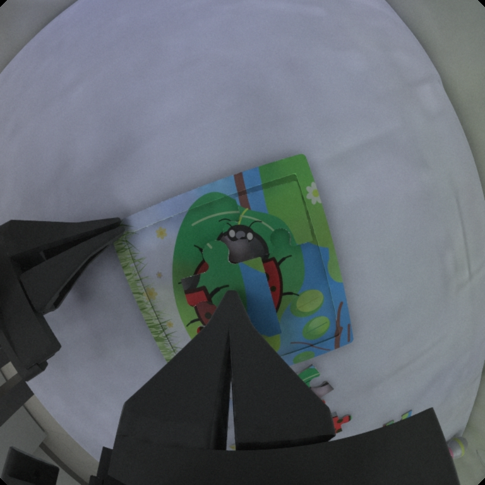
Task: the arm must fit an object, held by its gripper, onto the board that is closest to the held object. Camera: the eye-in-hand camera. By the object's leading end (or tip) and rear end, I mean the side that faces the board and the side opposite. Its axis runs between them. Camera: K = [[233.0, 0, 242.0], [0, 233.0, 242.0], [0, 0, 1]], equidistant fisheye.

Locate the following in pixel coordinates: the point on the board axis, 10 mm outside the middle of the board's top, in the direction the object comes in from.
[235, 296]

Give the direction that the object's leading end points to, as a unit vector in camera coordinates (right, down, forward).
[-0.02, 0.07, 1.00]

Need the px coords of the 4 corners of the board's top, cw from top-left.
[124, 235], [295, 173], [339, 334], [189, 377]

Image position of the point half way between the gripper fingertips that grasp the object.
[231, 299]

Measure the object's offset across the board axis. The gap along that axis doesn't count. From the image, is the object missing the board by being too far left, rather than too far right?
Yes

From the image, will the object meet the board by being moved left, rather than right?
No

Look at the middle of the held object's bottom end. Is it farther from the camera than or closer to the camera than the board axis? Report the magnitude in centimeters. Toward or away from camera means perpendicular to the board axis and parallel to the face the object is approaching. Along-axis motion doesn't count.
0.61 cm closer

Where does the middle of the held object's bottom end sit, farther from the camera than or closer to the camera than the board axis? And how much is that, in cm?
0.61 cm closer

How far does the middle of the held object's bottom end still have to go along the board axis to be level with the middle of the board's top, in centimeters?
4.23 cm

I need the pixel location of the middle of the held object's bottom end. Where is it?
[231, 306]

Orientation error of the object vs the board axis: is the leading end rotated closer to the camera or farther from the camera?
farther

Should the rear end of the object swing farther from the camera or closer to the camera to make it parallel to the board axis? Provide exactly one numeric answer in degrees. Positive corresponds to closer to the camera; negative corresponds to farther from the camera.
-12
